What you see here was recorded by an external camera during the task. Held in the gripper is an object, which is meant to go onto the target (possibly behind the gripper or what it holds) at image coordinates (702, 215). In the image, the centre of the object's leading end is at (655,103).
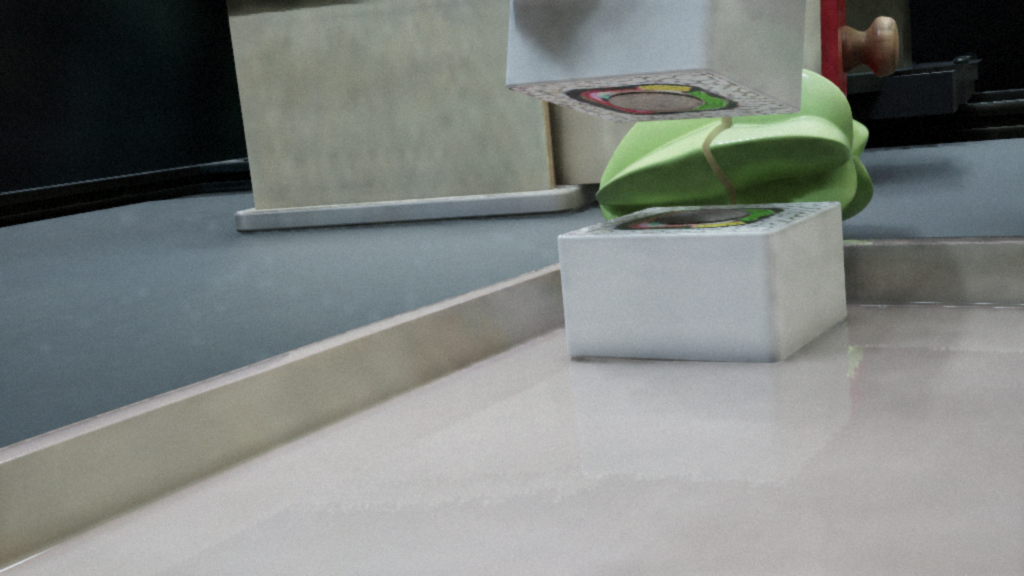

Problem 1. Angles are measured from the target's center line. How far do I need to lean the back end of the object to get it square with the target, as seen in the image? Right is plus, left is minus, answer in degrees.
-7°

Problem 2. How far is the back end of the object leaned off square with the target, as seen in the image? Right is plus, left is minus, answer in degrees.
7°

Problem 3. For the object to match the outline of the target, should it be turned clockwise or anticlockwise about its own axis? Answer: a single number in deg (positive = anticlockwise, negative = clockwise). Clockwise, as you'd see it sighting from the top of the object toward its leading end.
3

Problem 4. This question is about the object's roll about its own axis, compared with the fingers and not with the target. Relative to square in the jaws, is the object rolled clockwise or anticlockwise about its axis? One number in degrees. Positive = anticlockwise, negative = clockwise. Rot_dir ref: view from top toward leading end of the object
6

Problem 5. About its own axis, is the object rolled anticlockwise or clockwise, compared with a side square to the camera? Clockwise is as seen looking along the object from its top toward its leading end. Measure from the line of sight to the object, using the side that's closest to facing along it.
clockwise

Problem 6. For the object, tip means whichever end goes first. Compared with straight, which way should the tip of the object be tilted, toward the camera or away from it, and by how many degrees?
Away from the camera, 12°

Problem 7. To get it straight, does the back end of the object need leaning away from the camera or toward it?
Toward the camera
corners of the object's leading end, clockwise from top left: (500,90), (707,73), (803,116), (615,126)
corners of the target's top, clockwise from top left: (551,233), (648,204), (845,197), (770,228)
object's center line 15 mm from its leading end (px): (659,14)
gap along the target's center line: 19.2 mm
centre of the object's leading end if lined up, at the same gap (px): (694,100)
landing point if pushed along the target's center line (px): (663,217)
